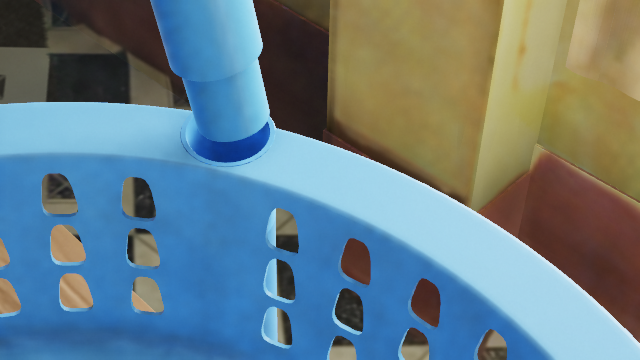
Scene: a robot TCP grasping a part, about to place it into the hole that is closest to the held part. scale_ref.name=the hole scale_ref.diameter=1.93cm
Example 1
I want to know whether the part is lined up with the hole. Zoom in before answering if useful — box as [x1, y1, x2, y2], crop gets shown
[110, 0, 390, 280]
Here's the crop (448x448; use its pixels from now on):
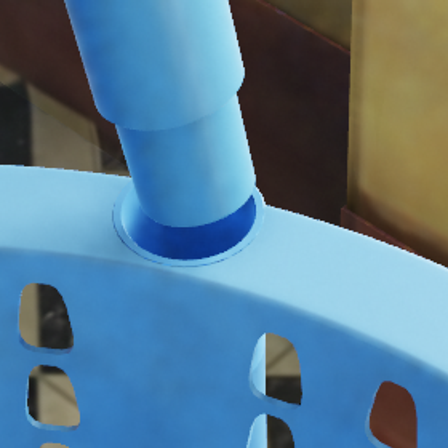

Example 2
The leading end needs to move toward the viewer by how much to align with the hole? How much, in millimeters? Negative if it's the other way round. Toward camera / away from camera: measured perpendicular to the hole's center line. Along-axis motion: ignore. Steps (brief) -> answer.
Leading end at (198, 192), hole at (188, 211)
Gap along the axis ≈ 5.4 mm
Pushed straight in, it lands at (199, 219)
Its miss has a component of 8.1 px toward the viewer
Scale that way ≈ 4.78 px/mm
Offset = 8.1 / 4.78 = 1.7 mm
Answer: -1.7

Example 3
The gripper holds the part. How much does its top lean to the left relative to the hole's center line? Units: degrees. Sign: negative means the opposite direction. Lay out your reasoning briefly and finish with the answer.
Leading end at (198, 192)
20 mm back along its center line: (167, 76)
If it were straight, that would be at (192, 88)
The difference has a component of 24.8 px to the left
At about 7.26 px/mm, that's 24.8 / 7.26 = 3.4 mm
Its top leans asin(3.4 / 20) = 10° that way, so its leading end points to the right
Answer: 10

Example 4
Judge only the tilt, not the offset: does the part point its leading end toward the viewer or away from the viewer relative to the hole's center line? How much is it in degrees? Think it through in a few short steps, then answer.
If it were straight, the part would be seen about 46° from end-on
It's seen about 56° from end-on
Its top leans 56 - 46 = 10° away from the viewer, so its leading end points toward the viewer
Answer: Toward, 10°

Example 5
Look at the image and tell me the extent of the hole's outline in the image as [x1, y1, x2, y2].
[122, 166, 254, 258]

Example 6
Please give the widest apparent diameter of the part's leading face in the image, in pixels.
119 px

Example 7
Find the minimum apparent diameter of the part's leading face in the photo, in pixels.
66 px

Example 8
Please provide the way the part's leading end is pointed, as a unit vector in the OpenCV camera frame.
[0.17, 0.77, 0.61]

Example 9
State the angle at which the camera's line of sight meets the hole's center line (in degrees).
45°

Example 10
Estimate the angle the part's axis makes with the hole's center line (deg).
14°
